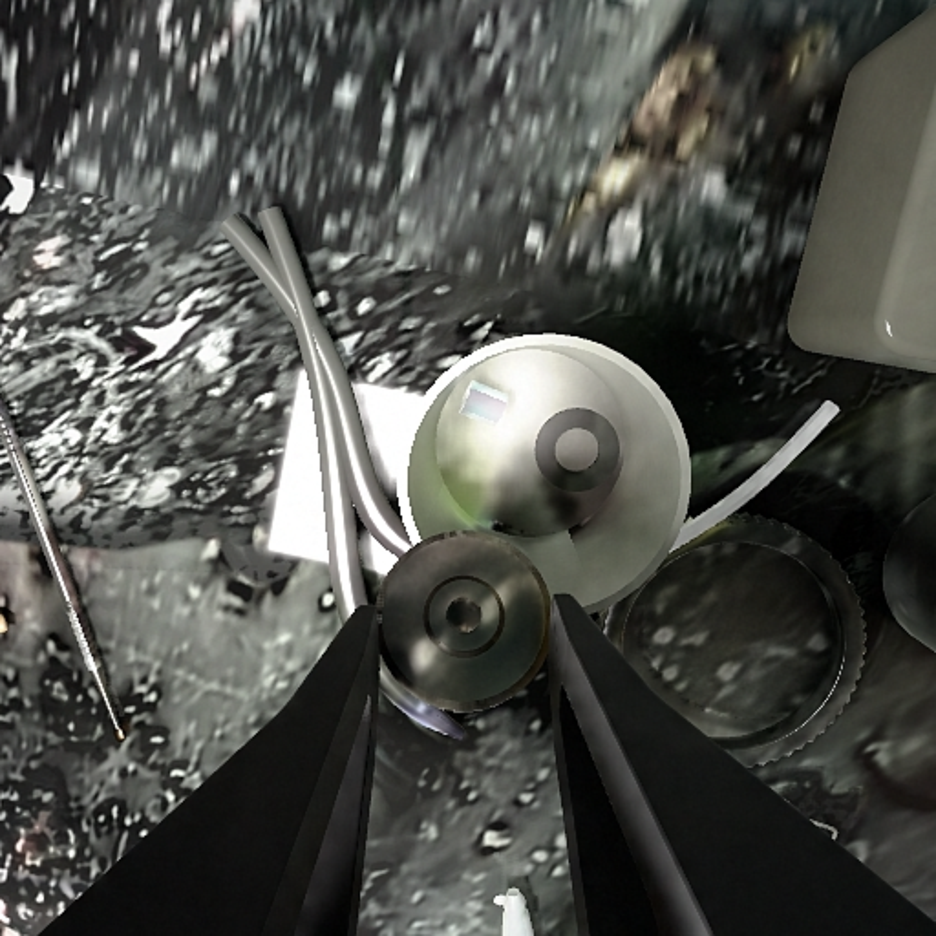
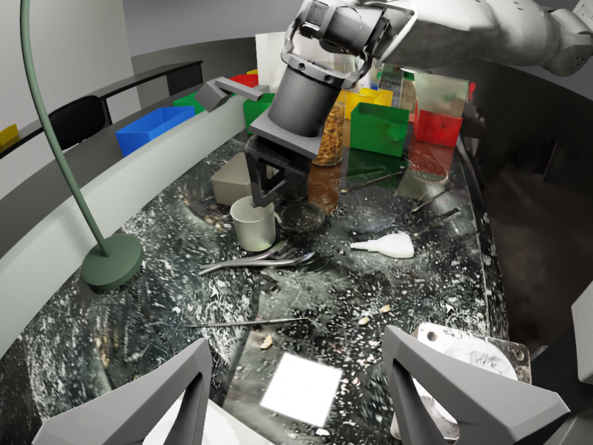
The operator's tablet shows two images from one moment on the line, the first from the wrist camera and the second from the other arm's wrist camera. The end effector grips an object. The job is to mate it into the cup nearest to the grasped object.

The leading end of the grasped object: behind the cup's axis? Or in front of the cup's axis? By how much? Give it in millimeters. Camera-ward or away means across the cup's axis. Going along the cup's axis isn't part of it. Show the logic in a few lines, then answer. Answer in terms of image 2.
Leading end at (262, 200), cup at (252, 208)
Gap along the axis ≈ 24.8 mm
Pushed straight in, it lands at (264, 216)
Its miss has a component of 9.8 px toward the viewer
Scale that way ≈ 0.46 px/mm
Offset = 9.8 / 0.46 = 21.3 mm
Final answer: 21.3 mm in front
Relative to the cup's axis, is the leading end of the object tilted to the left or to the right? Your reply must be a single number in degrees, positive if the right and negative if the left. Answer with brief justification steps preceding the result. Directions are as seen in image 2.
Leading end at (262, 200)
10 mm back along its center line: (257, 194)
If it were straight, that would be at (261, 193)
The difference has a component of 3.7 px to the left
At about 0.83 px/mm, that's 3.7 / 0.83 = 4.5 mm
Its tail end leans asin(4.5 / 10) = 27° that way, so its leading end points to the right
Final answer: 27
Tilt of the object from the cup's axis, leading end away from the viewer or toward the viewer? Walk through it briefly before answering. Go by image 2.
Leading end at (262, 200)
10 mm back along its center line: (257, 194)
If it were straight, that would be at (261, 193)
The difference has a component of 1.0 px away from the viewer
At about 0.46 px/mm, that's 1.0 / 0.46 = 2.2 mm
Its tail end leans asin(2.2 / 10) = 13° that way, so its leading end points toward the viewer
Final answer: Toward
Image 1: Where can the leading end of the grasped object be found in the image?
(463, 620)
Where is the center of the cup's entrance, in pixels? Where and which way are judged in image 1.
(543, 482)
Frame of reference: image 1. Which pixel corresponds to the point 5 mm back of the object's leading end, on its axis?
(464, 616)
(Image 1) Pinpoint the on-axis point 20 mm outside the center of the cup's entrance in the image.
(550, 504)
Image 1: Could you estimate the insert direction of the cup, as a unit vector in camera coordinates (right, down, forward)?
[0.03, -0.17, 0.98]
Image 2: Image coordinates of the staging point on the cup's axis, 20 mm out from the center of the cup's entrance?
(250, 195)
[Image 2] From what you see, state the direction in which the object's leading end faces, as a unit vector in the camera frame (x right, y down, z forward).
[0.50, 0.74, 0.45]
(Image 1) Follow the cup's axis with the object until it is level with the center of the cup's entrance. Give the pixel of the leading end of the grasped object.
(467, 577)
